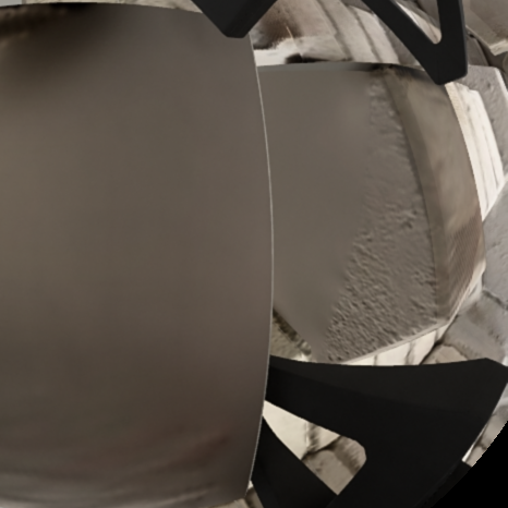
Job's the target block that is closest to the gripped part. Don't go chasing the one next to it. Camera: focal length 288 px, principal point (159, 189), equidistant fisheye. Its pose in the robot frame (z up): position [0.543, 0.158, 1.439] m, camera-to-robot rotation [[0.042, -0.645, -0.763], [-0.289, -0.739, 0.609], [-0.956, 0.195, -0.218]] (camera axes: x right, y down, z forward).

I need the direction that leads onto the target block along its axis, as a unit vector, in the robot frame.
[0.00, 0.00, -1.00]

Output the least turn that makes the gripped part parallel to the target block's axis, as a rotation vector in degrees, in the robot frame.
[12, -6, 0]

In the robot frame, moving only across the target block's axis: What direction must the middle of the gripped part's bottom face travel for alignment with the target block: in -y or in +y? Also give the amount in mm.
+y, 1.1 mm

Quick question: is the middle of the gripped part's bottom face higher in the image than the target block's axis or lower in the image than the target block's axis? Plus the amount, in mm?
higher, 2.7 mm

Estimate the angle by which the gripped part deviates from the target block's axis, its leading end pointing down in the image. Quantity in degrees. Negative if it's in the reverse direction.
+13

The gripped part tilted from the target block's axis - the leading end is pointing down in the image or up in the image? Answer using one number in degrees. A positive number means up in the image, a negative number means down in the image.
-13

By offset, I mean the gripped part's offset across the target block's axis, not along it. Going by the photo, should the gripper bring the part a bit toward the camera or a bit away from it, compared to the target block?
A bit away from the camera, 8.7 mm.

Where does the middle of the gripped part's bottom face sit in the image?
(169, 255)

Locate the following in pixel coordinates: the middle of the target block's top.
(295, 223)

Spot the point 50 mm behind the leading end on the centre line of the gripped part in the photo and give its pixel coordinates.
(70, 254)

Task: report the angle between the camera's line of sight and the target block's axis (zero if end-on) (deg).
53°
